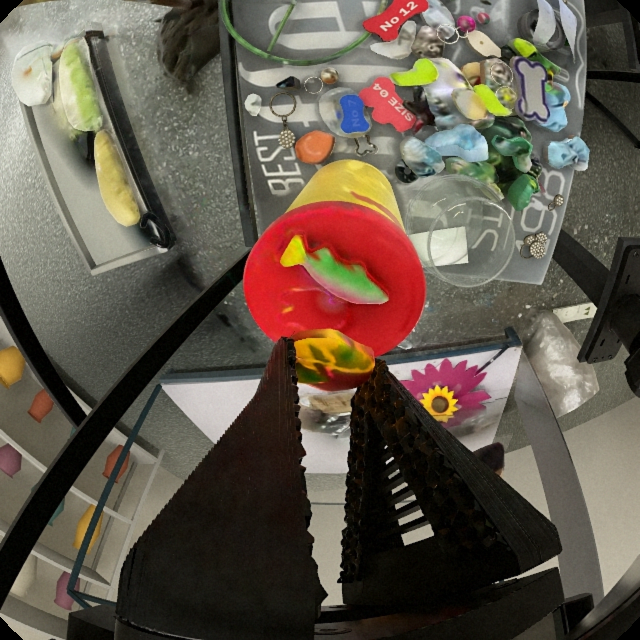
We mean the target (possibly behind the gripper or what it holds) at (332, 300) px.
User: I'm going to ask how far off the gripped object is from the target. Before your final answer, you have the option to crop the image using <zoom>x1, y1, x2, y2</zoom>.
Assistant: <zoom>230, 110, 550, 430</zoom>
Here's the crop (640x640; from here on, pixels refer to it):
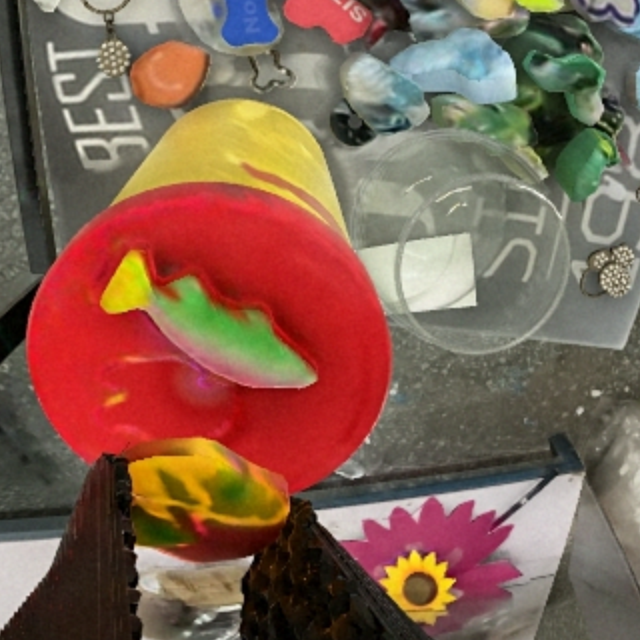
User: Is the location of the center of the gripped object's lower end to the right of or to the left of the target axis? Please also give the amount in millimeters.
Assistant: 0.9 mm right
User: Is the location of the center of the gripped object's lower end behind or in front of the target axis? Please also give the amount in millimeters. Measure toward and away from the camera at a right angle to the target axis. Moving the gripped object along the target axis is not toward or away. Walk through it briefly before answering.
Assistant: Leading end at x=193, y=495, target at x=205, y=381
Gap along the axis ≈ 43.9 mm
Pushed straight on, it lands at x=212, y=354
Its miss has a component of 28.0 px toward the viewer
Scale that way ≈ 3.63 px/mm
Offset = 28.0 / 3.63 = 7.7 mm
=> 7.7 mm in front
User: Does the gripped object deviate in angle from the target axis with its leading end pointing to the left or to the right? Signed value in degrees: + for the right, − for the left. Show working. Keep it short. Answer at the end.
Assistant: Leading end at x=193, y=495
10 mm back along its center line: x=191, y=541
If it were straight, that would be at x=186, y=541
The difference has a component of 4.6 px to the right
At about 6.41 px/mm, that's 4.6 / 6.41 = 0.7 mm
Its tail end leans asin(0.7 / 10) = 4° that way, so its leading end points to the left
=> -4
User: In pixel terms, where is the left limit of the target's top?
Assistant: x=25, y=357
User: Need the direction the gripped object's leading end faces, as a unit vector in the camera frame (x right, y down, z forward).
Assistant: [0.05, -0.63, 0.78]
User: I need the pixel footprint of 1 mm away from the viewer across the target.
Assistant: 3.5
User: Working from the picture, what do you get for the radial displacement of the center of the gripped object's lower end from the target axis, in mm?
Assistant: 7.8
